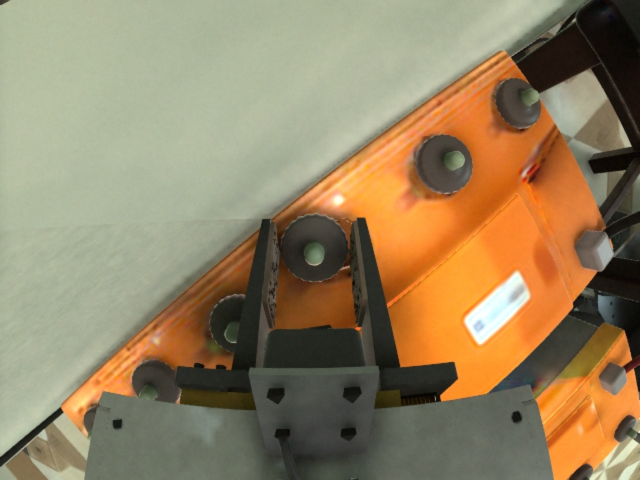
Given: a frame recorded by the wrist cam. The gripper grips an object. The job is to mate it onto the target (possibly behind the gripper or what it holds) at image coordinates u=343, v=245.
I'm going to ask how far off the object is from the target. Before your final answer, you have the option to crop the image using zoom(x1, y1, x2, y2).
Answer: zoom(240, 160, 430, 350)
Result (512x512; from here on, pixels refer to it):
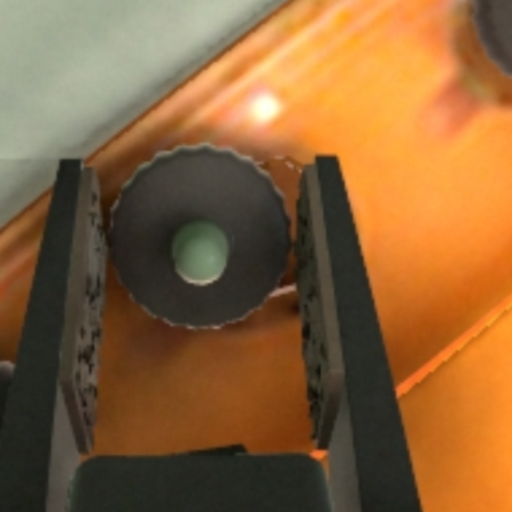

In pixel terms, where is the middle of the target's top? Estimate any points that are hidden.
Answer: (279, 230)

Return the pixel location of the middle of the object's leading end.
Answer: (200, 232)

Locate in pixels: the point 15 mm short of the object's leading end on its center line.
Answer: (200, 249)

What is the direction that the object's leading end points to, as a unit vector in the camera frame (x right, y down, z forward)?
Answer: [-0.02, -0.19, 0.98]

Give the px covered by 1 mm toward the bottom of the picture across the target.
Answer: 4.9

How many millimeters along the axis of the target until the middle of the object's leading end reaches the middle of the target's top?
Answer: Hard to tell from nearly end-on: probably 0 to 9 mm. A look from the side would settle it.

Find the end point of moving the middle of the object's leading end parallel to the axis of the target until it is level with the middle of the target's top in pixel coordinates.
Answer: (199, 230)

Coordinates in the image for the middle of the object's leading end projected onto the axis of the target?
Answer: (281, 232)

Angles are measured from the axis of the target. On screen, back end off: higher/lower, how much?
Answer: Lower, 7°

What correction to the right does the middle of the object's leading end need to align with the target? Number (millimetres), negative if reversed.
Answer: 16

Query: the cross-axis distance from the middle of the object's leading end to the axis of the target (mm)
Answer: 16
